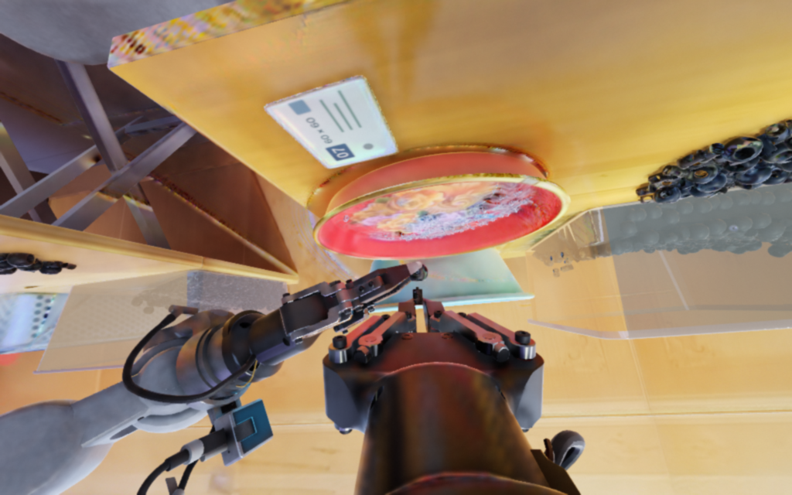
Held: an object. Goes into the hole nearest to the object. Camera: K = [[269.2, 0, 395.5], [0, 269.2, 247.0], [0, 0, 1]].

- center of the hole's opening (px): [418, 280]
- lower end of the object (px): [417, 287]
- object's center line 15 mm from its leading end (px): [418, 305]
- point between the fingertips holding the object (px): [417, 299]
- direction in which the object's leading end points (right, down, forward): [-0.03, -0.96, 0.28]
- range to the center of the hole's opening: 24.0 cm
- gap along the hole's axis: 6.2 mm
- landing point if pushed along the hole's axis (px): [416, 279]
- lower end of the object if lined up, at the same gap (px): [419, 287]
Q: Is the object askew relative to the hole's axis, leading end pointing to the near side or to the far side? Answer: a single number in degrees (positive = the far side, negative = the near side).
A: +3
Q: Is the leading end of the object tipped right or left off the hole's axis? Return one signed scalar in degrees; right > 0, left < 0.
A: +3
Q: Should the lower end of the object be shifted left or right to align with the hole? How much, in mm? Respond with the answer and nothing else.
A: right, 2.0 mm
